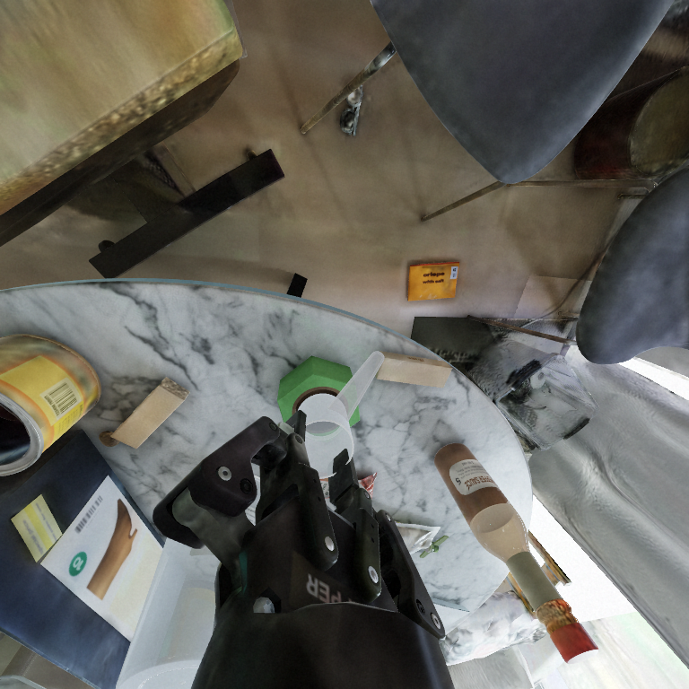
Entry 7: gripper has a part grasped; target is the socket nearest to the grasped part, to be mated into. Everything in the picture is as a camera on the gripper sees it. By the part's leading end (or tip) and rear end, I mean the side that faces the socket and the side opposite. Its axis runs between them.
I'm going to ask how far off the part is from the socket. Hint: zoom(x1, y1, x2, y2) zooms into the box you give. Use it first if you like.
zoom(250, 330, 390, 470)
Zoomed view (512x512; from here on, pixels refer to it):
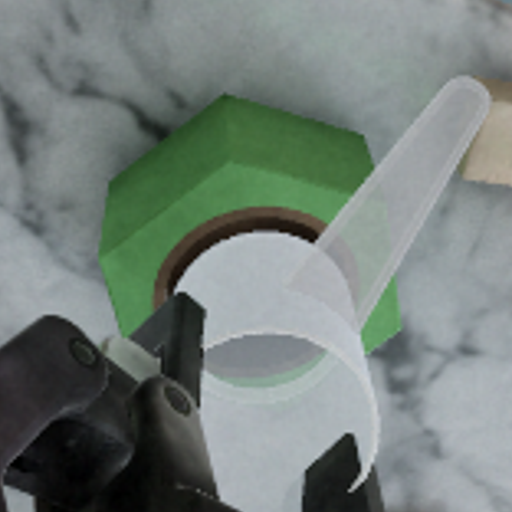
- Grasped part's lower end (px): [261, 314]
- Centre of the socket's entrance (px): [257, 296]
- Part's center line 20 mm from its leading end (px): [262, 359]
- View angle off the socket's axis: 39°
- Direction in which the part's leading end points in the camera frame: [-0.09, -0.23, 0.97]
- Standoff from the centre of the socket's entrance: 7.6 mm
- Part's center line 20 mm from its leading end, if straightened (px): [267, 373]
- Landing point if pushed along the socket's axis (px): [259, 294]
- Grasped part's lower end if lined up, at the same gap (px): [259, 316]

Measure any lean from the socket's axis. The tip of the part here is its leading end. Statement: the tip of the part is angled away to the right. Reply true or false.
true

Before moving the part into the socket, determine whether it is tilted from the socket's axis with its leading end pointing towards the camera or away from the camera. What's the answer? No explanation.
Away

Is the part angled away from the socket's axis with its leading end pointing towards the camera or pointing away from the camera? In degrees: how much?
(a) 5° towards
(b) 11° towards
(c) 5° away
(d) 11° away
d
